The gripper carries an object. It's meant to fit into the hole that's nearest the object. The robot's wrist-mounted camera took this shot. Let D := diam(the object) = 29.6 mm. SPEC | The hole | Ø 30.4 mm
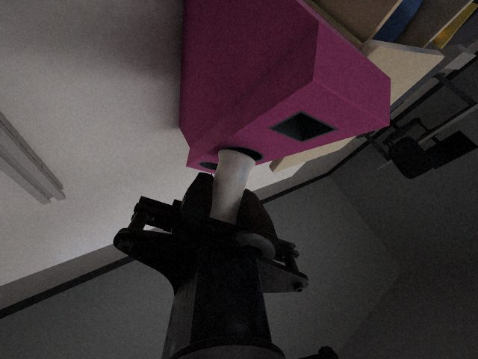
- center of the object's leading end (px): (237, 157)
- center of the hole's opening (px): (242, 154)
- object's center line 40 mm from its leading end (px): (221, 207)
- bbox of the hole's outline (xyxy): [223, 147, 262, 160]
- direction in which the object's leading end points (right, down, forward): [0.29, -0.94, 0.19]
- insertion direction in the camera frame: [0.16, -0.97, 0.19]
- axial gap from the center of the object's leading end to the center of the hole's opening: 2.8 mm
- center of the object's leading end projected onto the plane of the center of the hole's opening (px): (237, 153)
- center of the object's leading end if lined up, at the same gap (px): (241, 158)
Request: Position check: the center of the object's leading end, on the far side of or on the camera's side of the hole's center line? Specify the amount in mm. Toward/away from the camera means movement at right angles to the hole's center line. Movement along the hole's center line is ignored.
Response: Hard to tell from this view: probably between 7.0 mm to the camera's side and 4.0 mm to the far side. I'd look again from closer, or from another side.
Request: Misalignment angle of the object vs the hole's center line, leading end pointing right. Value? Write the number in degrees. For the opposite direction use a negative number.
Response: 7.4
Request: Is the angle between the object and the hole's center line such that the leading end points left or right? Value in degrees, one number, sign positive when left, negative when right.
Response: -7.4
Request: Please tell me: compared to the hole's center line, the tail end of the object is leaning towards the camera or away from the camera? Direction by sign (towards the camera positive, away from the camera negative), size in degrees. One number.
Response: 0.2
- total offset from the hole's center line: 3.5 mm
